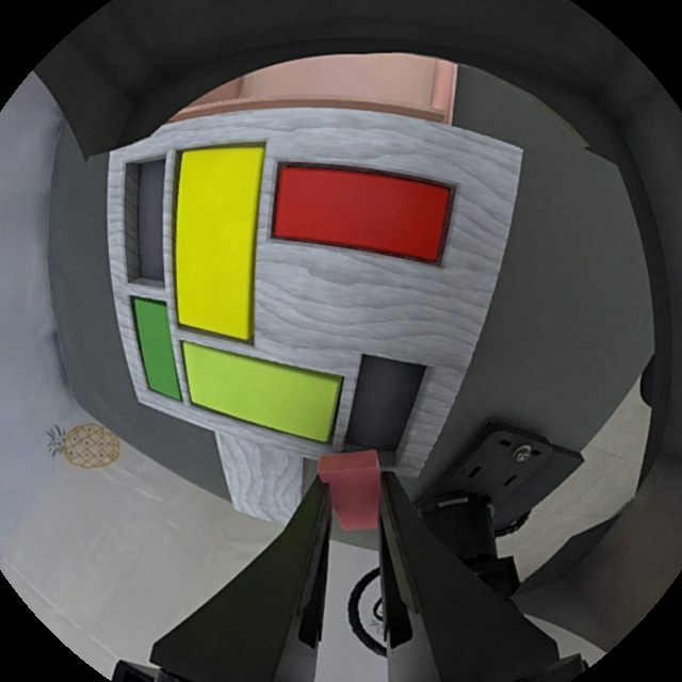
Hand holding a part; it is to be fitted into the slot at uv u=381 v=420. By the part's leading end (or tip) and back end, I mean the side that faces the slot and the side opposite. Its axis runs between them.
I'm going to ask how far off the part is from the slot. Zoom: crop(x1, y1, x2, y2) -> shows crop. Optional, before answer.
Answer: crop(180, 340, 490, 650)
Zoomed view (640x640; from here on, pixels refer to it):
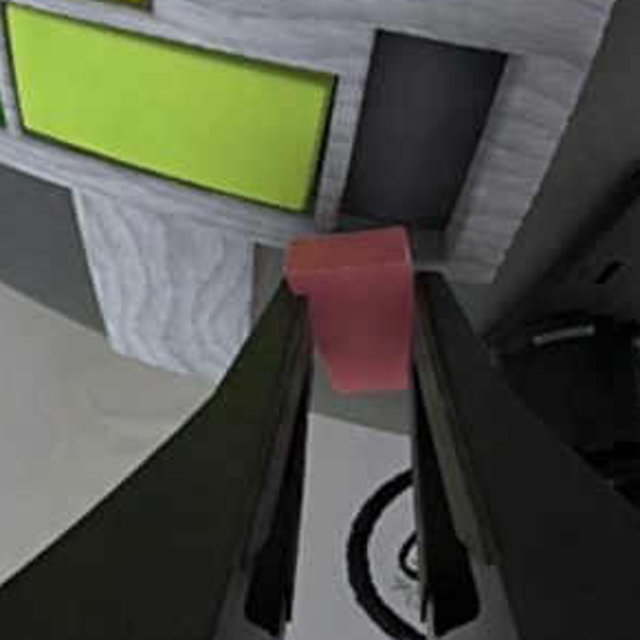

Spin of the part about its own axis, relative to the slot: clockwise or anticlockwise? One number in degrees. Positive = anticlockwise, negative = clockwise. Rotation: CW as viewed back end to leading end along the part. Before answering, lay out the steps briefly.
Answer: Across its leading end, its midline runs from (315, 310) to (417, 300)
Matched to the slot, that would run from (314, 301) to (416, 309)
So it's rolled about 19° anticlockwise
Answer: 19

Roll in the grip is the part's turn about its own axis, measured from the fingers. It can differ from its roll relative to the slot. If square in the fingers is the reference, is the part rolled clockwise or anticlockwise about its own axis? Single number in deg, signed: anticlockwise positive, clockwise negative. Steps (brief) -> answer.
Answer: Across its leading end, its midline runs from (315, 310) to (417, 300)
Square in the fingers, that would run from (313, 305) to (417, 305)
So it's rolled about 10° anticlockwise
Answer: 10

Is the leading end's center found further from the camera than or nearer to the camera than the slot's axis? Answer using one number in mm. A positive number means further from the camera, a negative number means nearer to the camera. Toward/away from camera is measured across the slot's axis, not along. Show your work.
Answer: Leading end at (365, 306), slot at (416, 165)
Gap along the axis ≈ 7.5 mm
Pushed straight in, it lands at (370, 275)
Its miss has a component of 113.0 px further from the camera
Scale that way ≈ 3.78 px/mm
Offset = 113.0 / 3.78 = 29.9 mm
Answer: 29.9

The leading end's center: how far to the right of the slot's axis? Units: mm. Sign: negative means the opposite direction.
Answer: -5.8

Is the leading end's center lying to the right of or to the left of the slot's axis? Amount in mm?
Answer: Left, 5.8 mm

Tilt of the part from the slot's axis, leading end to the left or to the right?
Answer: Left

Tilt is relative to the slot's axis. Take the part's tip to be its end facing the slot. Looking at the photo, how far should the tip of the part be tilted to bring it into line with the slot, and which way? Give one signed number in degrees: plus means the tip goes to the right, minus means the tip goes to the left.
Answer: 7°

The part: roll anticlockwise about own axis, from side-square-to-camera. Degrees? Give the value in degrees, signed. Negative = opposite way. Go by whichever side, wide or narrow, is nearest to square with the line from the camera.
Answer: 9

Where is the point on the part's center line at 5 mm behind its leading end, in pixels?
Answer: (366, 328)

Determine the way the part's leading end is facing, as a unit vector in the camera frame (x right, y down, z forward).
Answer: [0.03, -0.43, 0.90]

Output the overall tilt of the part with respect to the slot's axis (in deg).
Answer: 7°
